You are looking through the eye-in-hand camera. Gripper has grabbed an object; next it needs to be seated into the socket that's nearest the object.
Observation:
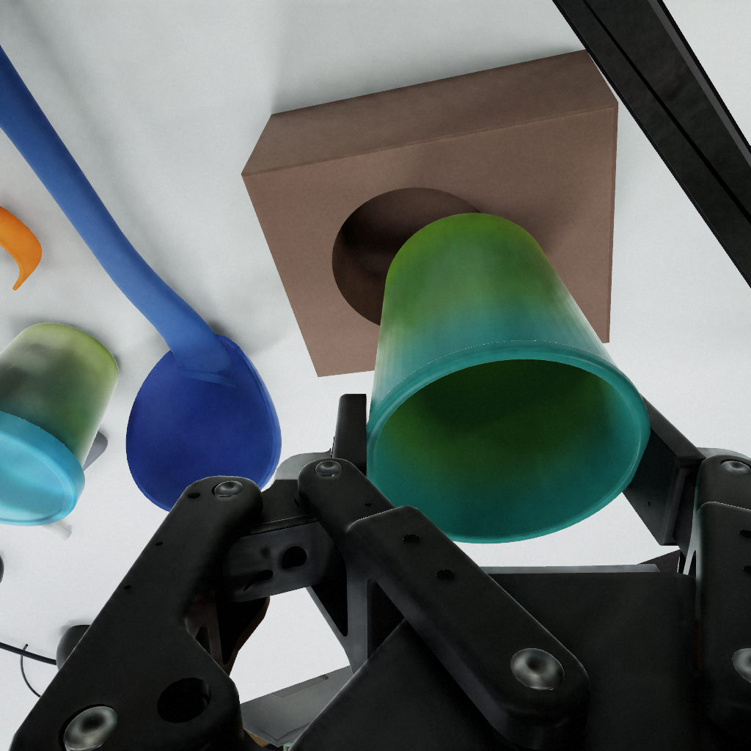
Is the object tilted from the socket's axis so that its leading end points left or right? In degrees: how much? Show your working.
Leading end at [465, 284]
50 mm back along its center line: [487, 386]
If it were straight, that would be at [472, 391]
The difference has a component of 15.2 px right
At about 3.81 px/mm, that's 15.2 / 3.81 = 4.0 mm
Its back end leans asin(4.0 / 50) = 5° that way, so its leading end points left
Final answer: left, 5°

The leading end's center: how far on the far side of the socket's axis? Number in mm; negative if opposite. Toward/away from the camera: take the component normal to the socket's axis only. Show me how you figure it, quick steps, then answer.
Leading end at [465, 284], socket at [415, 266]
Gap along the axis ≈ 12.5 mm
Pushed straight in, it lands at [463, 263]
Its miss has a component of 1.8 px towards the camera
Scale that way ≈ 2.5 px/mm
Offset = 1.8 / 2.5 = 0.7 mm
Final answer: -0.7

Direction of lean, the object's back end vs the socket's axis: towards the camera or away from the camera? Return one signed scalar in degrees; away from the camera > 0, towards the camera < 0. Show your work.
If it were straight, the object would be seen about 34° from end-on
It's seen about 33° from end-on
Its back end leans 34 - 33 = 1° towards the camera, so its leading end points away from the camera
Final answer: -1

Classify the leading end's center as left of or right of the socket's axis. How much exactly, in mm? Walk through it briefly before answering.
Leading end at [465, 284], socket at [415, 266]
Gap along the axis ≈ 12.5 mm
Pushed straight in, it lands at [463, 263]
Its miss has a component of 47.9 px right
Scale that way ≈ 2.94 px/mm
Offset = 47.9 / 2.94 = 16.3 mm
Final answer: right, 16.3 mm

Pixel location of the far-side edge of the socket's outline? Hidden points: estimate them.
[418, 333]

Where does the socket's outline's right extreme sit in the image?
[501, 264]

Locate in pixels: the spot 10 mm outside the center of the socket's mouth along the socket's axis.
[415, 283]

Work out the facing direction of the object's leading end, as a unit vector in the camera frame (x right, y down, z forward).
[-0.01, -0.65, 0.76]

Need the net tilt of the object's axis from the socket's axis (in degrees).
5°
